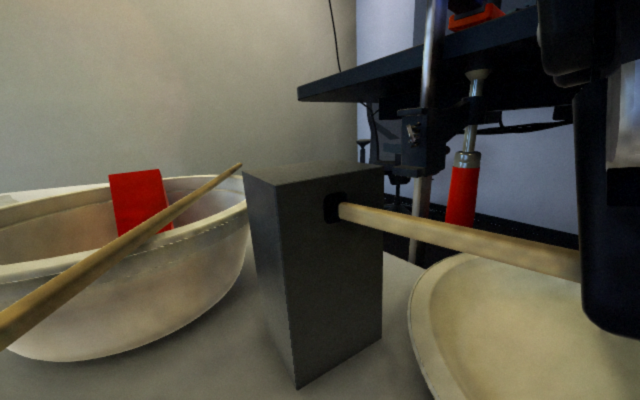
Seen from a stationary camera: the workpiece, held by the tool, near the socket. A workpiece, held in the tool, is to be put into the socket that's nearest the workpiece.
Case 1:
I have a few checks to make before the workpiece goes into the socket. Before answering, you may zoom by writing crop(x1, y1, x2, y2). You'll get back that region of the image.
crop(290, 150, 420, 280)
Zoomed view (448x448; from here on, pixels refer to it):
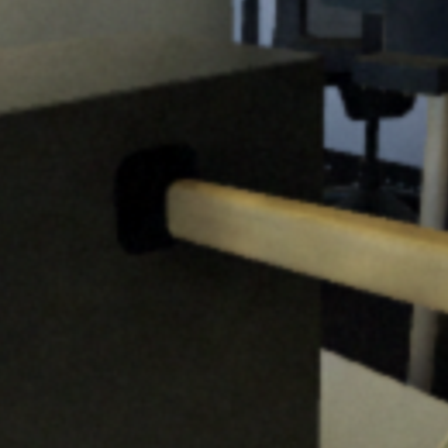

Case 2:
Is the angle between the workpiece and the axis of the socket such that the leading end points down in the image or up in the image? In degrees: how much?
down, 7°

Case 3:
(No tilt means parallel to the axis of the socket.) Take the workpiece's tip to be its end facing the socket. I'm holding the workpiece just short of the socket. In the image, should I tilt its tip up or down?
Up

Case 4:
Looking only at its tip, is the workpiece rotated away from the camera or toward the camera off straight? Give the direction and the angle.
Toward the camera, 12°

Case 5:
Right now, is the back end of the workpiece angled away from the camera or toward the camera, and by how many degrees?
Away from the camera, 12 degrees

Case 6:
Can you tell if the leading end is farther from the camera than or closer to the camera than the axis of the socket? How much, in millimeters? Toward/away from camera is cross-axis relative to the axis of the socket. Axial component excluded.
0 mm

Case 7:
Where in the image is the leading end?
(177, 206)

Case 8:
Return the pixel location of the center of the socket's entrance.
(158, 198)

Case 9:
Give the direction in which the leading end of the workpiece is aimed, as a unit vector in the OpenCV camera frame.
[-0.71, -0.16, 0.69]

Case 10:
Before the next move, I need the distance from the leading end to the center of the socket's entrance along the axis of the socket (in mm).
4 mm
